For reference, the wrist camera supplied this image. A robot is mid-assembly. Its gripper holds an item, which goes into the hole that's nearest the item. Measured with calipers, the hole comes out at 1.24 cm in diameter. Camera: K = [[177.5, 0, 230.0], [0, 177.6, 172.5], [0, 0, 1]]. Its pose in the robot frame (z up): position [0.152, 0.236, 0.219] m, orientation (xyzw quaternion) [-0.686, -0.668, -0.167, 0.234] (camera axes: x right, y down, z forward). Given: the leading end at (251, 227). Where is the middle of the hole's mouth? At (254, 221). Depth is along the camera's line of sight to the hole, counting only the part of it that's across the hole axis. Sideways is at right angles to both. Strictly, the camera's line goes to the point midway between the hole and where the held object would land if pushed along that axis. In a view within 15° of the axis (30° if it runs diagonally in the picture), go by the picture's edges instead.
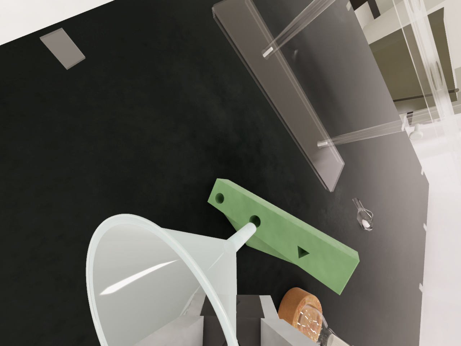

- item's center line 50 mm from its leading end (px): (221, 254)
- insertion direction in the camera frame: [0.54, 0.09, 0.84]
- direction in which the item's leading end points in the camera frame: [0.50, -0.09, 0.86]
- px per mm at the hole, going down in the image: 1.0
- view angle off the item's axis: 32°
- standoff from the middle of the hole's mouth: 14 mm
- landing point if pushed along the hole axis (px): (257, 225)
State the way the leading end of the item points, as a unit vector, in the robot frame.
[-0.14, 0.89, -0.44]
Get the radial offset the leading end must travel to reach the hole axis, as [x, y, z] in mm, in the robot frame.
[-3.7, -0.9, -2.5]
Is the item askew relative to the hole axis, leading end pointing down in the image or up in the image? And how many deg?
up, 11°
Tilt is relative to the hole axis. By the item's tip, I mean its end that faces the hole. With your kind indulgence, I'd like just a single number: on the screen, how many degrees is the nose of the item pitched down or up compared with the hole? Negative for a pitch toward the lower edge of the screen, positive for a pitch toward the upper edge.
+11°
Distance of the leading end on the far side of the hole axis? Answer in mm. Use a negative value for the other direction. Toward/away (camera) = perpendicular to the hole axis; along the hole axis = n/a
-1
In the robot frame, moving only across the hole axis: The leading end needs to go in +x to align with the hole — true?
no
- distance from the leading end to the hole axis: 5 mm
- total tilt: 11°
